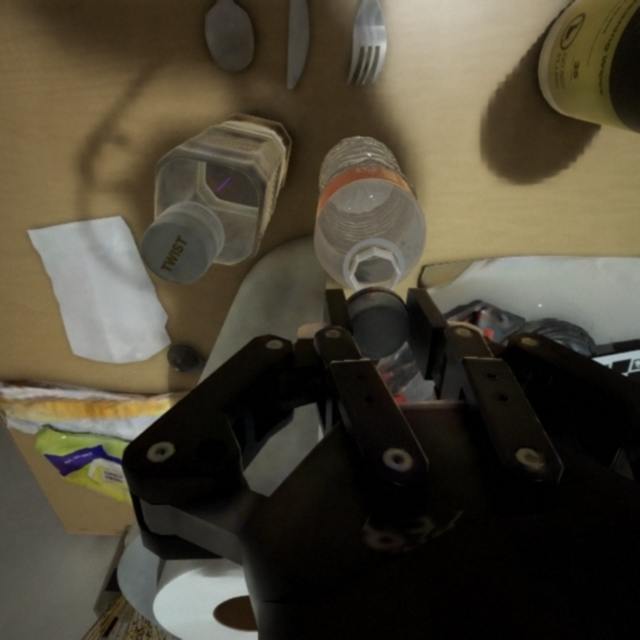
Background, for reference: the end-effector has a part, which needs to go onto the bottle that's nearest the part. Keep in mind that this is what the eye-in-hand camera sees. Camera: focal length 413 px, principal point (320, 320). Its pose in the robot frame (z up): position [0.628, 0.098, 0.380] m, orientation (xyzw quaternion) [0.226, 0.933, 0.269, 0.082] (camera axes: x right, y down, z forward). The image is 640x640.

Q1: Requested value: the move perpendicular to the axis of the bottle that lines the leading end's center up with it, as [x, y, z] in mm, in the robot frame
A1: [-4.4, -1.0, 0.0]
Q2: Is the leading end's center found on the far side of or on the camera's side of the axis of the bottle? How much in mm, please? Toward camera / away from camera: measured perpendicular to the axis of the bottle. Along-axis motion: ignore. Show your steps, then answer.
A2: Leading end at (373, 319), bottle at (375, 276)
Gap along the axis ≈ 34.9 mm
Pushed straight on, it lands at (367, 281)
Its miss has a component of 3.9 px away from the camera
Scale that way ≈ 1.82 px/mm
Offset = 3.9 / 1.82 = 2.1 mm
Answer: Far side, 2.1 mm
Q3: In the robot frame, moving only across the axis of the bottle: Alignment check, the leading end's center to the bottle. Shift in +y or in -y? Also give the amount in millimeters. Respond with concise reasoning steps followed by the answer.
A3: Move right ≈ 4.0 mm, along [-0.96, 0.27, 0.00]
Move away from the camera ≈ -2.2 mm, along [0.27, 0.96, 0.00]
y: 4.0 × 0.27 + -2.2 × 0.96 = -1.0 mm
Answer: -y, 1.0 mm
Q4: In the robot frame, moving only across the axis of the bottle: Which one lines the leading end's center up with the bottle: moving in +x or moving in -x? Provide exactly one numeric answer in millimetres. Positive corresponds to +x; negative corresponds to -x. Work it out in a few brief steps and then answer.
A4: Move right ≈ 4.0 mm, along [-0.96, 0.27, 0.00]
Move away from the camera ≈ -2.2 mm, along [0.27, 0.96, 0.00]
x: 4.0 × -0.96 + -2.2 × 0.27 = -4.4 mm
Answer: -4.4
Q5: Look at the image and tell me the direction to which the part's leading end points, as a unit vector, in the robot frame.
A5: [0.11, 0.04, -0.99]
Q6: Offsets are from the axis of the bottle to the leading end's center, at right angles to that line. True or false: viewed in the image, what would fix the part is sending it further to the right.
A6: True
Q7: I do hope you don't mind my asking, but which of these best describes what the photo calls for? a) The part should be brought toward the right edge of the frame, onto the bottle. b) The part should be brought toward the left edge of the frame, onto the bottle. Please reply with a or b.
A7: a
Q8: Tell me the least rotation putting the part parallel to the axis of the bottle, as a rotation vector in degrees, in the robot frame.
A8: [-2, 6, 0]
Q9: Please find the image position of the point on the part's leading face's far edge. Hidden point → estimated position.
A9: (378, 349)
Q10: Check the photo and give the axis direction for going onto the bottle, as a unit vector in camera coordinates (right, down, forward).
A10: [0.03, -0.54, 0.84]
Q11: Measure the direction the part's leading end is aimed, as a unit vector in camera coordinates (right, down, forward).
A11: [-0.05, -0.46, 0.88]
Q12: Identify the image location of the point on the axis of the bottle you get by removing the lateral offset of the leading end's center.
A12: (381, 313)
